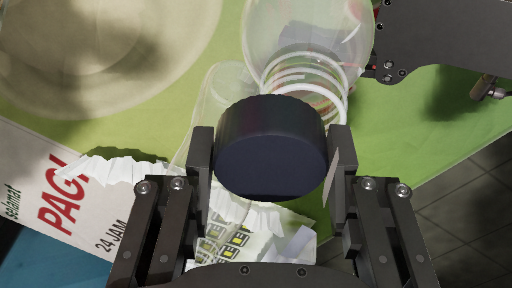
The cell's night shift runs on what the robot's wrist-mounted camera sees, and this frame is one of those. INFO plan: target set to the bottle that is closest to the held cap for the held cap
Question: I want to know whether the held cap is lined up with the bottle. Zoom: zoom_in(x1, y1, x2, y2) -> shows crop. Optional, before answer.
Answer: zoom_in(200, 20, 450, 270)
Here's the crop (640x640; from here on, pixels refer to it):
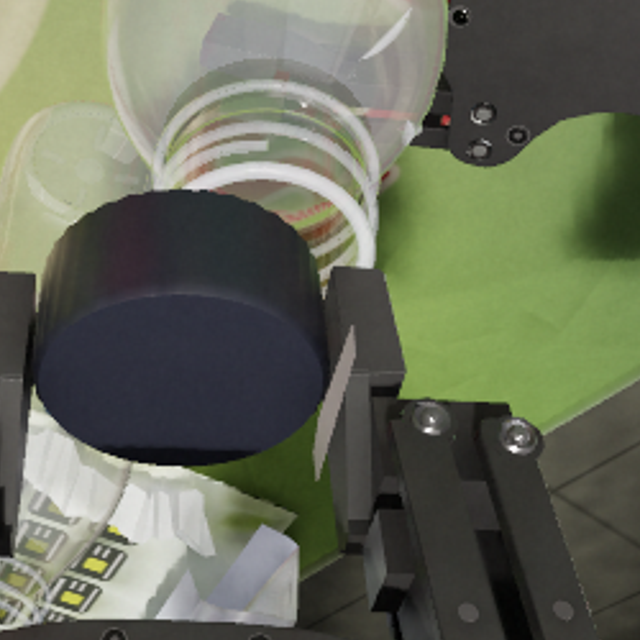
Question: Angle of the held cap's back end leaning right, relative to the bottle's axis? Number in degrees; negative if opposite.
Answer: 5
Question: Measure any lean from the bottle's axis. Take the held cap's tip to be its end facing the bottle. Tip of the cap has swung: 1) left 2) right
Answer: 1
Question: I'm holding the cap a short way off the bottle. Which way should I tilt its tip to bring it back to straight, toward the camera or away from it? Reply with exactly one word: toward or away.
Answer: away
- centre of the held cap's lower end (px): [180, 291]
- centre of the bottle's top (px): [260, 260]
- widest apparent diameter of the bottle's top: 225 px
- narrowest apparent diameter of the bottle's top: 171 px
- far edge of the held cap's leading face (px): [174, 376]
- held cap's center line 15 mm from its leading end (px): [180, 372]
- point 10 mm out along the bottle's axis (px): [257, 306]
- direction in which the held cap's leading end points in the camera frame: [0.02, -0.76, 0.65]
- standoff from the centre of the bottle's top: 7.5 mm
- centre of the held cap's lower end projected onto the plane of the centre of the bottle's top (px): [184, 257]
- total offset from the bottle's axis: 11.3 mm
